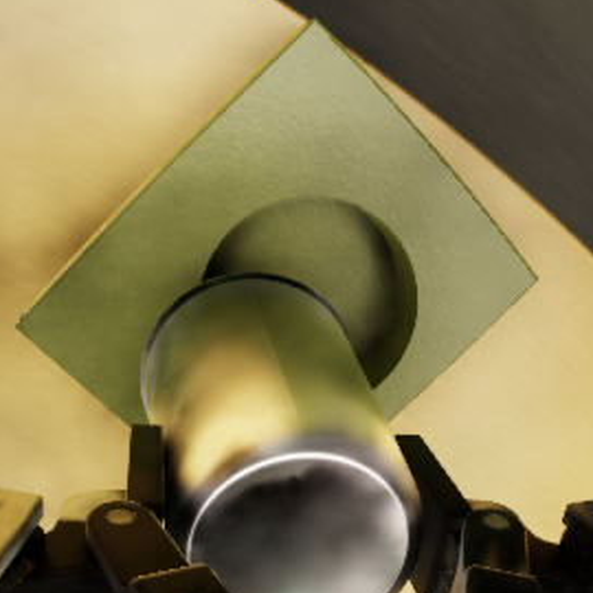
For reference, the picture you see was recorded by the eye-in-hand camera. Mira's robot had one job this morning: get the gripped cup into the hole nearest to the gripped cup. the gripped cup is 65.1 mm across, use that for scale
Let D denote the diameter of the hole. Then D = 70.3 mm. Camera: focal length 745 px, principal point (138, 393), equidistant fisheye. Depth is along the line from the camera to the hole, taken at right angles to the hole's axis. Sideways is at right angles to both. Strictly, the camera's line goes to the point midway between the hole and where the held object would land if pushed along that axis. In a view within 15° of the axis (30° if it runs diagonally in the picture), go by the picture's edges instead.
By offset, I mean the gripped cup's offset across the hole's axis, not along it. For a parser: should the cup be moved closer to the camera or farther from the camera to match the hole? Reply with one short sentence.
It should be moved closer to the camera.
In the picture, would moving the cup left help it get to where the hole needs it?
No
